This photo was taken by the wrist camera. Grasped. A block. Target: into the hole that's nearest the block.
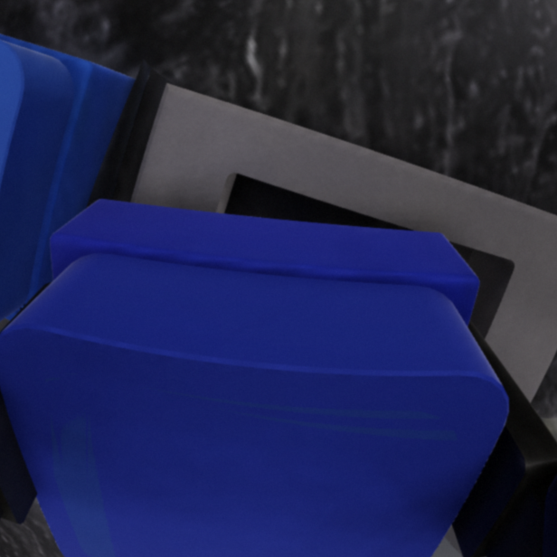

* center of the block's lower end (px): [255, 365]
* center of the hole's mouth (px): [330, 361]
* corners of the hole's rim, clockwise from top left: [229, 170], [516, 261], [404, 489], [151, 430]
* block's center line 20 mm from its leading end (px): [246, 436]
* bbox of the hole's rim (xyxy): [151, 170, 516, 489]
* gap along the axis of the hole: 6.6 mm
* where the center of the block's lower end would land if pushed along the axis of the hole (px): [257, 351]
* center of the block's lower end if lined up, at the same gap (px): [333, 376]
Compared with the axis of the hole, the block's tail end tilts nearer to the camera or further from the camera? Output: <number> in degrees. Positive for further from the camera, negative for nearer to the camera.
9
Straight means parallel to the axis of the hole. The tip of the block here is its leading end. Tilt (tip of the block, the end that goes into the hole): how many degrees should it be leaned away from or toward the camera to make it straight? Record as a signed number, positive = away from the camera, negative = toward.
9°
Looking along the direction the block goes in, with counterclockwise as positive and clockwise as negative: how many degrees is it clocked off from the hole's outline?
13°
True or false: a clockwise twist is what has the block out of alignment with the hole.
False
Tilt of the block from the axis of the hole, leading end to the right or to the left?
right
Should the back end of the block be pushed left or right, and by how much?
Right, 2°
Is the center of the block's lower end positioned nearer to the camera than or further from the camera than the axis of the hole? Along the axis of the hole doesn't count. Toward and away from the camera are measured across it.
nearer
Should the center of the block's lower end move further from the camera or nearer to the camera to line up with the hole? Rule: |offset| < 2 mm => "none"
further
